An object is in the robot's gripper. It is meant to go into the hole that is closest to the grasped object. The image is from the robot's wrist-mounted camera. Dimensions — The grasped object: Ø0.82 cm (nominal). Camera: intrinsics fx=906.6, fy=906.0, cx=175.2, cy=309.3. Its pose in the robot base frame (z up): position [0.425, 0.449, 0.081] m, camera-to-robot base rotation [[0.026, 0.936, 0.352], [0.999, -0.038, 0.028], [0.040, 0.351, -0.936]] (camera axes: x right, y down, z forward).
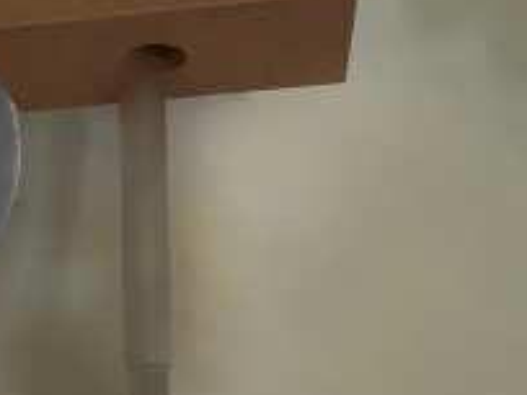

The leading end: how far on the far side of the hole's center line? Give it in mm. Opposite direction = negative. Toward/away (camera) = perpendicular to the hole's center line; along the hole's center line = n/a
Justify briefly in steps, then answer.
Leading end at (142, 90), hole at (154, 58)
Gap along the axis ≈ 3.0 mm
Pushed straight in, it lands at (141, 74)
Its miss has a component of 15.1 px to the far side
Scale that way ≈ 2.5 px/mm
Offset = 15.1 / 2.5 = 6.0 mm
Answer: +6.0

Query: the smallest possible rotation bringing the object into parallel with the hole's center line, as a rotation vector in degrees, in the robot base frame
[0, 0, 1]

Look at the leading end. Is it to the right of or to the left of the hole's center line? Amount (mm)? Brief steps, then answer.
Leading end at (142, 90), hole at (154, 58)
Gap along the axis ≈ 3.0 mm
Pushed straight in, it lands at (141, 74)
Its miss has a component of 13.6 px left
Scale that way ≈ 5.71 px/mm
Offset = 13.6 / 5.71 = 2.4 mm
Answer: 2.4 mm left

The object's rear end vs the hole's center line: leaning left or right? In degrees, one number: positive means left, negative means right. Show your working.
Leading end at (142, 90)
30 mm back along its center line: (145, 254)
If it were straight, that would be at (148, 254)
The difference has a component of 2.6 px left
At about 5.82 px/mm, that's 2.6 / 5.82 = 0.4 mm
Its rear end leans asin(0.4 / 30) = 1° that way, so its leading end points right
Answer: +1

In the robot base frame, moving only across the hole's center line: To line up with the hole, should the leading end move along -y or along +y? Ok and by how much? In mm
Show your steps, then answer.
Move right ≈ 2.4 mm, along [0.00, 1.00, 0.01]
Move to the far side ≈ -6.0 mm, along [0.51, 0.01, -0.86]
y: 2.4 × 1.0 + -6.0 × 0.01 = 2.3 mm
Answer: 2.3 mm +y

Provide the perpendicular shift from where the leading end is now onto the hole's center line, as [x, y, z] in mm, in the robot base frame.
[-3.1, 2.3, 5.2]
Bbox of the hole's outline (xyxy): [122, 44, 186, 72]
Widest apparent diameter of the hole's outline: 65 px
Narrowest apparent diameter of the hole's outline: 29 px
